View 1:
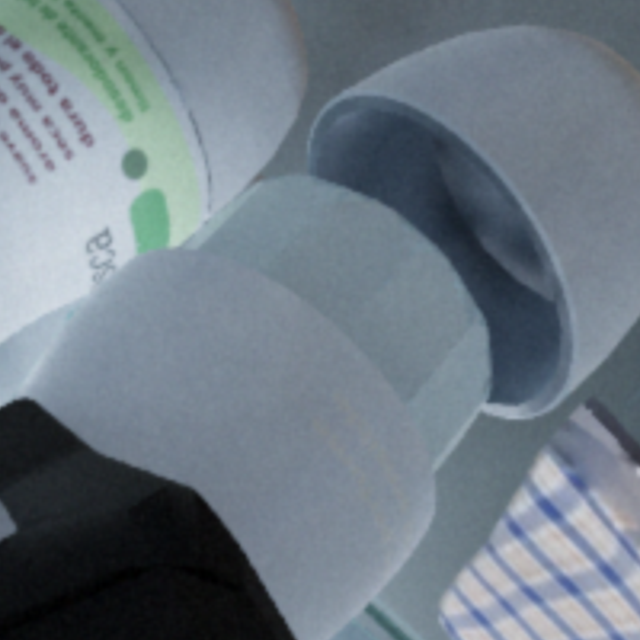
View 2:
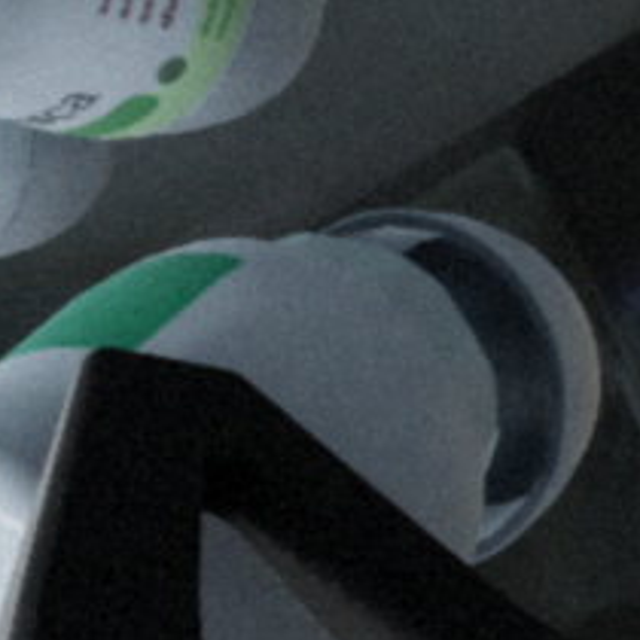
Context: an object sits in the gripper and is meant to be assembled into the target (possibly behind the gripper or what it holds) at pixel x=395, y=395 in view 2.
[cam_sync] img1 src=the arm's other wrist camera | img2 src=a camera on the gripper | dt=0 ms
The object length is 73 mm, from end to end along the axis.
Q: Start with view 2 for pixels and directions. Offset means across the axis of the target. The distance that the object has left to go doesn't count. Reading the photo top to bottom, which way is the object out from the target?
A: Toward the top
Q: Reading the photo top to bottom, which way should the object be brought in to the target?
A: Toward the bottom
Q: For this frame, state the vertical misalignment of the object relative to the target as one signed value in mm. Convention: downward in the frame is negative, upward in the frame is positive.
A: +2.3 mm
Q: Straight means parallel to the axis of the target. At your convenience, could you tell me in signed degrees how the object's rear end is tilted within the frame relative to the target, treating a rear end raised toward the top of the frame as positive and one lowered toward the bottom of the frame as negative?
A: -13.3°
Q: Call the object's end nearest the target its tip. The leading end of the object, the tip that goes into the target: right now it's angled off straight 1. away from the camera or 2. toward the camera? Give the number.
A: 1
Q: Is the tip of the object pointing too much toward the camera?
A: No
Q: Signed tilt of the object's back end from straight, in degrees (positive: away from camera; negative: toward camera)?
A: -4.6°
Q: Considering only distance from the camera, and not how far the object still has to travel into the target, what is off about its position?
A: It is too far from the camera
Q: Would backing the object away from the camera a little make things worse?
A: Yes
